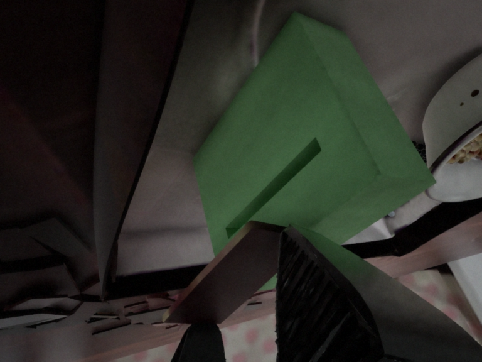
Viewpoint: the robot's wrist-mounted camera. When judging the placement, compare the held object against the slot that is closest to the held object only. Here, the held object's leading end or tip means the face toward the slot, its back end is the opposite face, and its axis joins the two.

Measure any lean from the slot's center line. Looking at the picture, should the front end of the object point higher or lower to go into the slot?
higher
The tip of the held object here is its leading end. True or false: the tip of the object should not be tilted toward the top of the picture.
False
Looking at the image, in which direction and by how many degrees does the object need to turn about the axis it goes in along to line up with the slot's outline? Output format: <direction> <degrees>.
clockwise 7
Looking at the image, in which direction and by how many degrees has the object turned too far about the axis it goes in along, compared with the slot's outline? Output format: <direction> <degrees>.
counterclockwise 7
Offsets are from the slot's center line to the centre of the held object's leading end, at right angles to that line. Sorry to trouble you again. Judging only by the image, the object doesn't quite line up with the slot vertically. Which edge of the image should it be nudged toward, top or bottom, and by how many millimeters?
Top, 31 mm
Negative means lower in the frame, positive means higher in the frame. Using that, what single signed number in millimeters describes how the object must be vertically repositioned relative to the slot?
+31 mm
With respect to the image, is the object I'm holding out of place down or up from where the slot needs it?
down
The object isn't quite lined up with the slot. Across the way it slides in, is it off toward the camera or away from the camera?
toward
